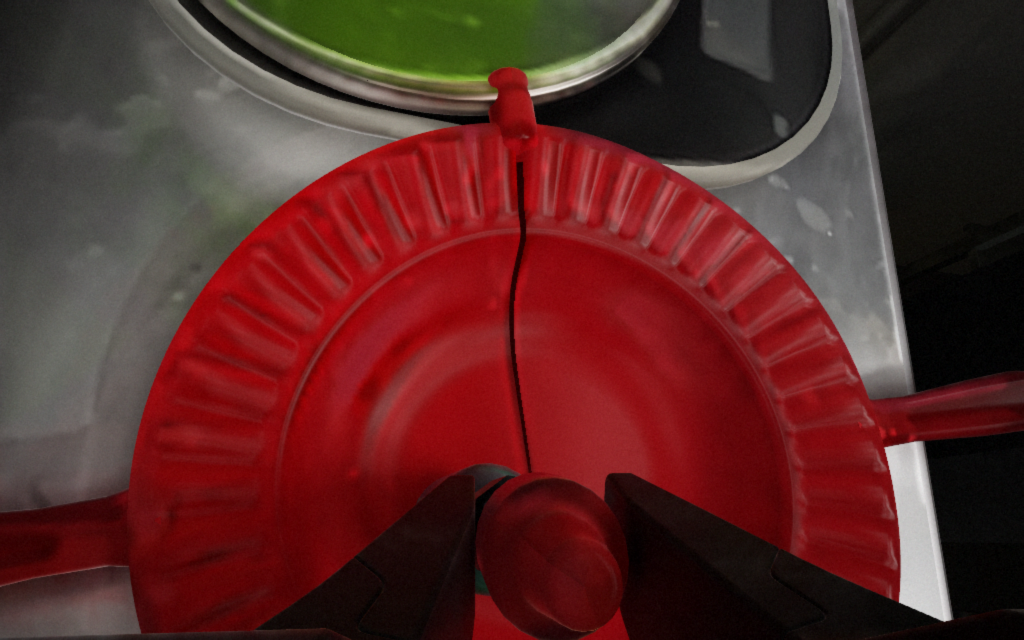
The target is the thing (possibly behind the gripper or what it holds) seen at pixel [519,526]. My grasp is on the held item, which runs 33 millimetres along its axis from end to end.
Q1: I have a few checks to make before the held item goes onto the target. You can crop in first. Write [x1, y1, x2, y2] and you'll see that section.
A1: [440, 370, 710, 640]
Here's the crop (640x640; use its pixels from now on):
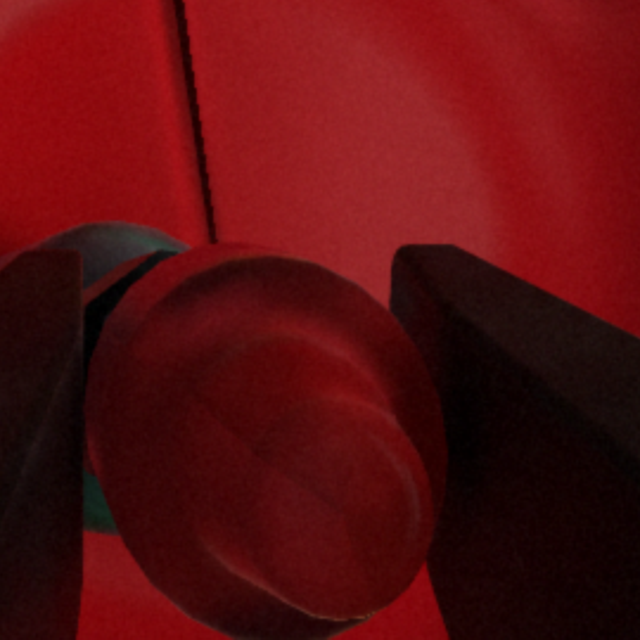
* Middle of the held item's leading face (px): (237, 408)
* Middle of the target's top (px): (189, 370)
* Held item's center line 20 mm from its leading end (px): (277, 460)
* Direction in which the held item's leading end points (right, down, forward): [-0.07, 0.19, 0.98]

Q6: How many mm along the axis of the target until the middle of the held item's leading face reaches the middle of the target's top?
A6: Can't tell exactly when looking along the axis: roughly 0 to 7 mm. A side view would help.
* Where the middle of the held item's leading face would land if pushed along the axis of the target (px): (216, 407)

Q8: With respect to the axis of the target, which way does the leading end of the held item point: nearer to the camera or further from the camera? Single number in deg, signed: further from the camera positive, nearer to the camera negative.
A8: 10

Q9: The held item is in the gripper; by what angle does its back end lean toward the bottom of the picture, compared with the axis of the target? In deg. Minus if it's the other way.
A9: 7

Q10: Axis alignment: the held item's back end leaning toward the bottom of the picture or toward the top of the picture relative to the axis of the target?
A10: Down

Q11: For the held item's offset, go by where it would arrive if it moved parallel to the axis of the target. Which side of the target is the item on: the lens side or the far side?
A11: the far side
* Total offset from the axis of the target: 3 mm
